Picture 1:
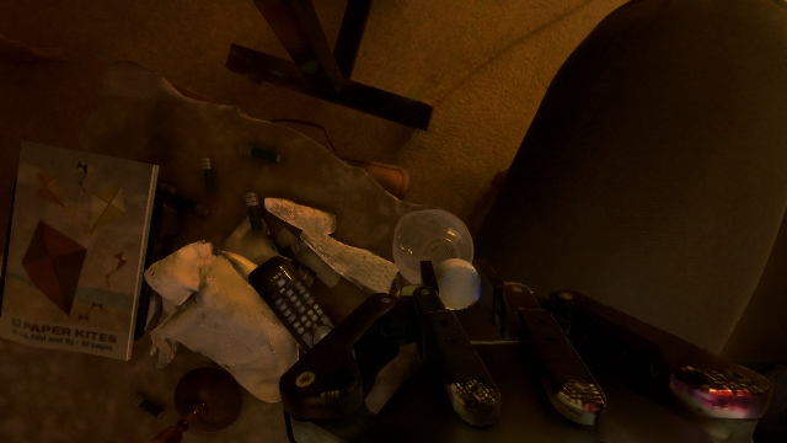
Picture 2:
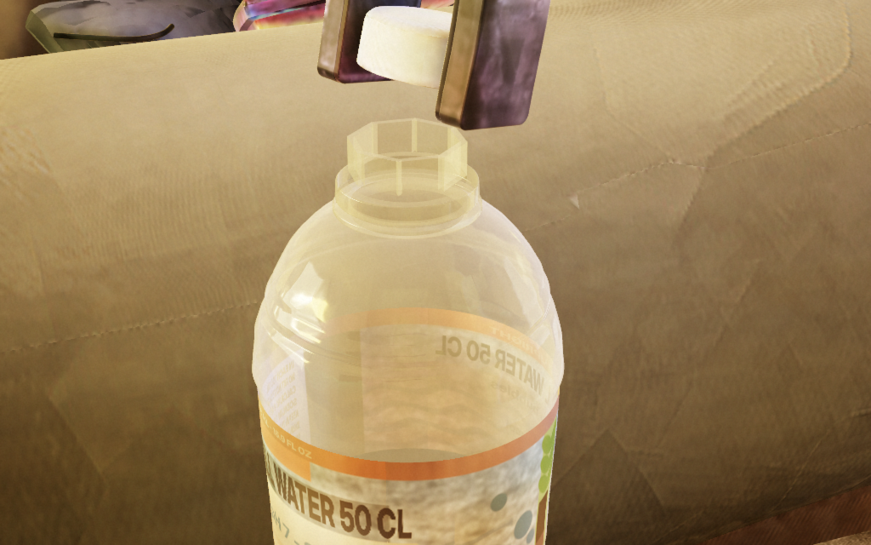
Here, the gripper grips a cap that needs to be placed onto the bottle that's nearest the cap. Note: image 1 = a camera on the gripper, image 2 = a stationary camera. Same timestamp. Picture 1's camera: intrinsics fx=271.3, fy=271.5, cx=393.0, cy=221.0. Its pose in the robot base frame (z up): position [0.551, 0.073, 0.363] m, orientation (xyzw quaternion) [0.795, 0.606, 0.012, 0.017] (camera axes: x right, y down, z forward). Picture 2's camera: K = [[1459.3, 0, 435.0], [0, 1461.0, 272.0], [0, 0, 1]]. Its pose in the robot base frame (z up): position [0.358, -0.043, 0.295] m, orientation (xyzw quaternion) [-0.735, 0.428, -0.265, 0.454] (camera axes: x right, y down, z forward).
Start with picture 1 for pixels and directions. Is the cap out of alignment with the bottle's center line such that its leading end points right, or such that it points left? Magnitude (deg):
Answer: 1° right
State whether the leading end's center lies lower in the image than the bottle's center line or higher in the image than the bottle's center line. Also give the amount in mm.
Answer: 11.0 mm lower
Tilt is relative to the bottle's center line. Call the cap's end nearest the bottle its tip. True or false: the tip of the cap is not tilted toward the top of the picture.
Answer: False
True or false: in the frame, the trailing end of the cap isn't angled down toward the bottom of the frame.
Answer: False
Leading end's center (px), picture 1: [454, 280]
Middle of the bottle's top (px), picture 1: [442, 259]
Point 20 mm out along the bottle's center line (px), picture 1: [449, 266]
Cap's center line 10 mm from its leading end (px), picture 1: [457, 288]
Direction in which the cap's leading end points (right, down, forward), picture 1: [0.02, -0.26, 0.97]
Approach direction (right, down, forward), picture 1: [0.00, -0.04, 1.00]
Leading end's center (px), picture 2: [427, 73]
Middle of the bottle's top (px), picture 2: [406, 139]
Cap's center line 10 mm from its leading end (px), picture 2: [436, 24]
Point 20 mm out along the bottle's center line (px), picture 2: [406, 41]
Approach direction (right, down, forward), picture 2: [0.00, 0.89, 0.45]
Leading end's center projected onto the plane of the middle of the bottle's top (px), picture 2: [427, 118]
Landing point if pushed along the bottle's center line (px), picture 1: [450, 276]
